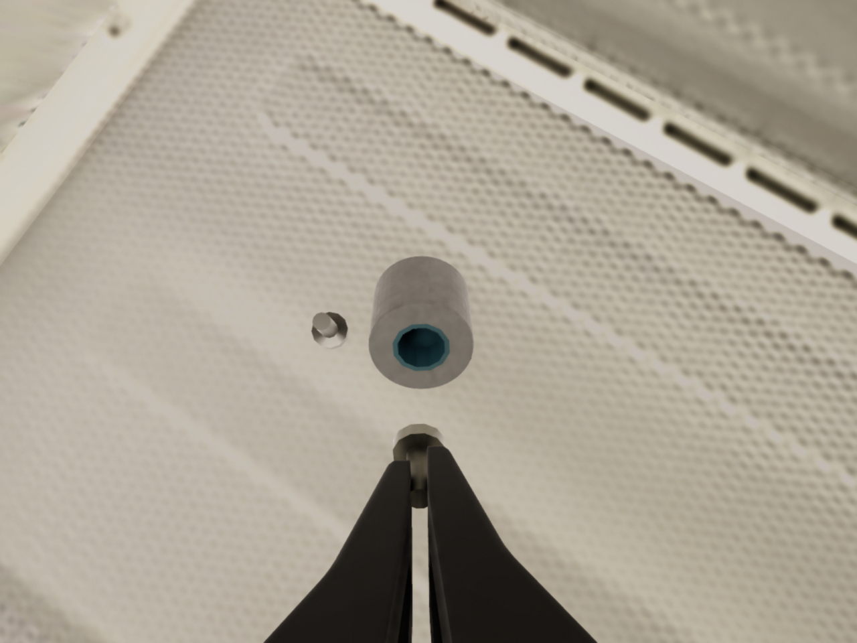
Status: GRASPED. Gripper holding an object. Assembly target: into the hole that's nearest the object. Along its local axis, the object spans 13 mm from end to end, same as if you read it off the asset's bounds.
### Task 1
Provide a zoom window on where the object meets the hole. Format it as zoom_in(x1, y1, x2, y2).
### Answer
zoom_in(250, 290, 540, 580)
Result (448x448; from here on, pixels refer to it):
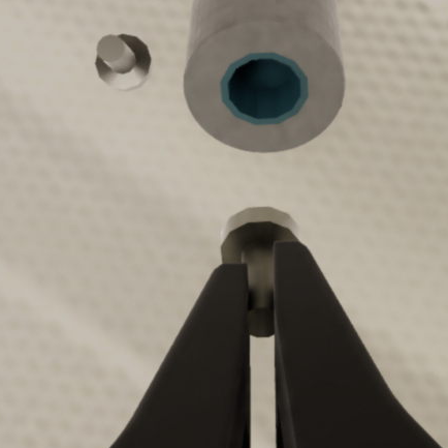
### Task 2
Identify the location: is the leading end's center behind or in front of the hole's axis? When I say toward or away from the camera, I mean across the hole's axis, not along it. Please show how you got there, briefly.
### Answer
Leading end at (261, 237), hole at (264, 89)
Gap along the axis ≈ 32.9 mm
Pushed straight in, it lands at (262, 74)
Its miss has a component of 14.5 px toward the viewer
Scale that way ≈ 5.94 px/mm
Offset = 14.5 / 5.94 = 2.4 mm
=> in front
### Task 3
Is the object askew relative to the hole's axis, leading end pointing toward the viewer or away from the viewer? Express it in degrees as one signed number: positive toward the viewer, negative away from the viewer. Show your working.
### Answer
If it were straight, the object would be seen about 42° from end-on
It's seen about 42° from end-on
Its back end leans 42 - 42 = 0°
=> 0
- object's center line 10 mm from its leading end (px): (261, 301)
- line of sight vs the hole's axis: 35°
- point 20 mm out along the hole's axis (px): (263, 181)
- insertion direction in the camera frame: [0.00, -0.54, 0.84]
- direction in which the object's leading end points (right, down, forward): [-0.02, -0.52, 0.85]
